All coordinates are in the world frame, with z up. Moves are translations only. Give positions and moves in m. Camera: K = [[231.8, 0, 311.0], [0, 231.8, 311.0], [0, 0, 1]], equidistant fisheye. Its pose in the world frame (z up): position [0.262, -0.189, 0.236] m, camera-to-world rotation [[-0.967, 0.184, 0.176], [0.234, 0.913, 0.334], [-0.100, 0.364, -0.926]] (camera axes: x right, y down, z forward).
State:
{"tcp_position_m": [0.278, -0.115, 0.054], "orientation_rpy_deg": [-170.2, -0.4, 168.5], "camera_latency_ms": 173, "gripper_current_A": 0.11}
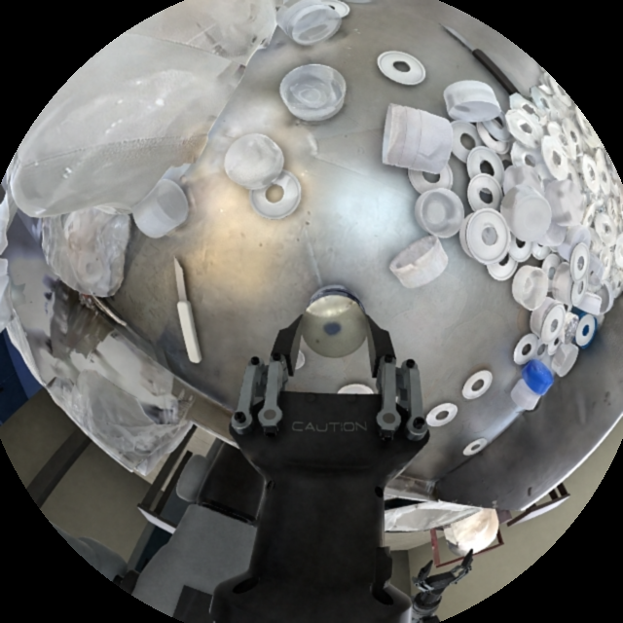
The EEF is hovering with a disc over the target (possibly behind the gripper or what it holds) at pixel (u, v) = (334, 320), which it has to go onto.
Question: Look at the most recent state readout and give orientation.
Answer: [-170.2, -0.4, 168.5]
